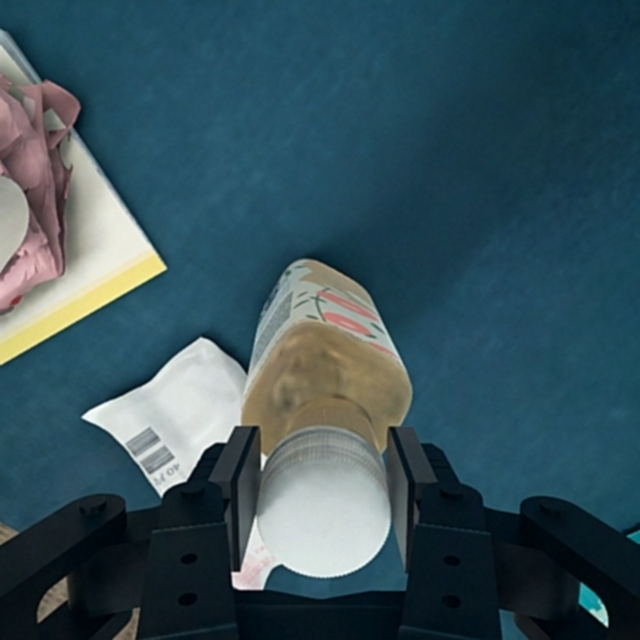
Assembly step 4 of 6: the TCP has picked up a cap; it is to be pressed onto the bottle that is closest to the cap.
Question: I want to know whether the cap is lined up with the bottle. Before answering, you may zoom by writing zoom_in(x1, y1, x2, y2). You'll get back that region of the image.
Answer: zoom_in(170, 350, 410, 590)
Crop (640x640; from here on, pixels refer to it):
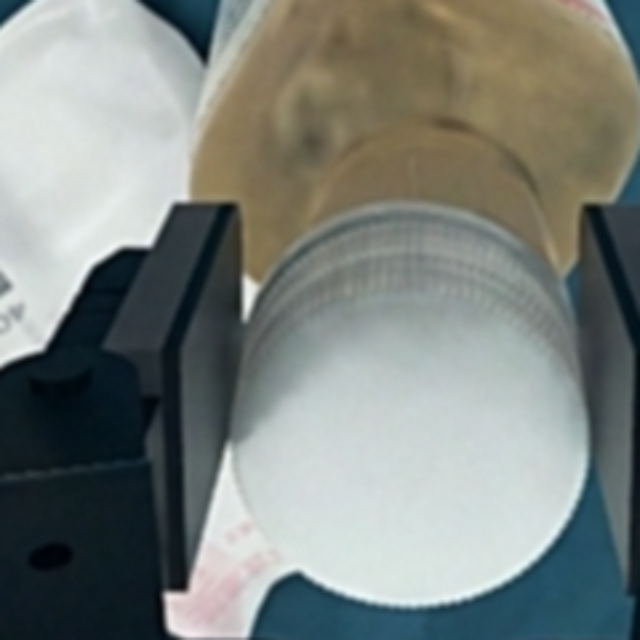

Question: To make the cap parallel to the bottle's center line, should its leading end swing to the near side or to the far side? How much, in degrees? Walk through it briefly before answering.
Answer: If it were straight, the cap would be seen about 35° from end-on
It's seen about 29° from end-on
Its tail end leans 35 - 29 = 6° to the near side, so its leading end points to the far side
Answer: 6° to the near side

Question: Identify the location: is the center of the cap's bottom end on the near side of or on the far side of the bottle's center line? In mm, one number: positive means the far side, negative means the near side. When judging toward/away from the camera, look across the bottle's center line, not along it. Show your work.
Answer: Leading end at (410, 357), bottle at (436, 327)
Gap along the axis ≈ 9.3 mm
Pushed straight on, it lands at (406, 310)
Its miss has a component of 19.6 px to the near side
Scale that way ≈ 7.28 px/mm
Offset = 19.6 / 7.28 = 2.7 mm
Answer: -2.7

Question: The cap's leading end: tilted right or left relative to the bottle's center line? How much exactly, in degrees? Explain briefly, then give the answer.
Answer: Leading end at (410, 357)
10 mm back along its center line: (409, 405)
If it were straight, that would be at (415, 414)
The difference has a component of 4.3 px left
At about 9.49 px/mm, that's 4.3 / 9.49 = 0.5 mm
Its tail end leans asin(0.5 / 10) = 3° that way, so its leading end points right
Answer: 3° right
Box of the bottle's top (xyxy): [302, 207, 570, 439]
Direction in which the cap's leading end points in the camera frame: [0.01, -0.20, 0.98]
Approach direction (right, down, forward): [-0.04, -0.30, 0.95]
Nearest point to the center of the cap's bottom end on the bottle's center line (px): (442, 374)
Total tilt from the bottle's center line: 7°
